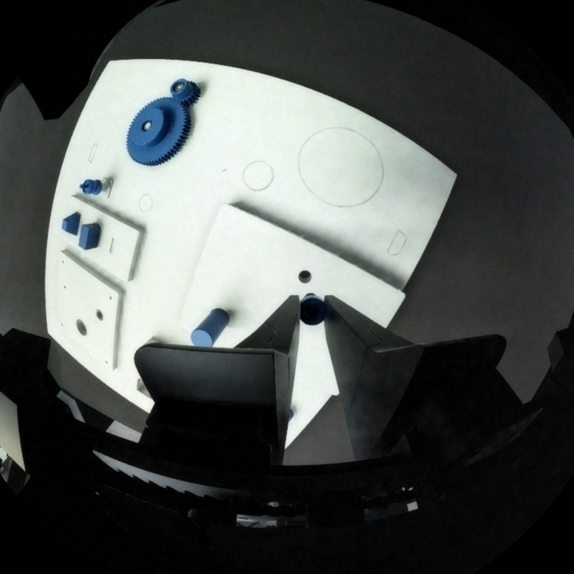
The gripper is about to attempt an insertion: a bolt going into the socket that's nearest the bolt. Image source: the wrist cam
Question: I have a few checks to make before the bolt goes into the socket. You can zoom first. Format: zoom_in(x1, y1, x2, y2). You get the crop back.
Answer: zoom_in(250, 240, 350, 340)
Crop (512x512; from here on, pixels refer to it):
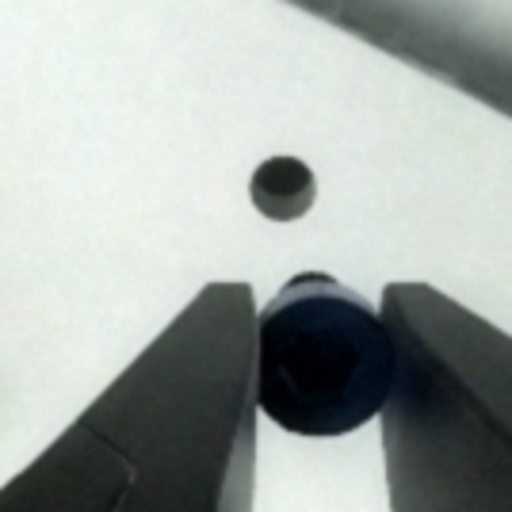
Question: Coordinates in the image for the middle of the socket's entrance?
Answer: x=283, y=188
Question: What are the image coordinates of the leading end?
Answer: x=311, y=307
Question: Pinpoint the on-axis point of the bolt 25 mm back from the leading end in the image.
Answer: x=320, y=359
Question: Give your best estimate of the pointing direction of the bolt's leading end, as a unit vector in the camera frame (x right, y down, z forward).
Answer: [0.07, -0.13, 0.99]
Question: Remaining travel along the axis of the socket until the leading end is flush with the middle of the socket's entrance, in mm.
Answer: Unclear when looking along the axis: probably 31 to 49 mm. A side view would help.
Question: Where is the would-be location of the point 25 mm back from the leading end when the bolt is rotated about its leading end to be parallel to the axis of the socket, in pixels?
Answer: x=319, y=397
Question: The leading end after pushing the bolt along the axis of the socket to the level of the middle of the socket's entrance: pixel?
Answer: x=304, y=226
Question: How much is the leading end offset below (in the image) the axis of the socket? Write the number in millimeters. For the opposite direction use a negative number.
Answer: 5
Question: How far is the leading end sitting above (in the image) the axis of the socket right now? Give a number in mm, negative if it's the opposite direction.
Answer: -5
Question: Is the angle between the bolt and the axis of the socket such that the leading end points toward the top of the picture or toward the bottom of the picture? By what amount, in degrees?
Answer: Down, 8°
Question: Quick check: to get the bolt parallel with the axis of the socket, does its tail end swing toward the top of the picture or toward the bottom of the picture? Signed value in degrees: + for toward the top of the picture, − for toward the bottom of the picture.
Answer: -8
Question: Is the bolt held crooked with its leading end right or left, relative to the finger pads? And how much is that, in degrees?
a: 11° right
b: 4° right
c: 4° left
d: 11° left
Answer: b
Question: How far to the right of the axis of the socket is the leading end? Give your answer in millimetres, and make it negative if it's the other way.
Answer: 3
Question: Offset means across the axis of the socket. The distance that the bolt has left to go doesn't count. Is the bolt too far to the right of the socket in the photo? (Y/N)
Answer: Y
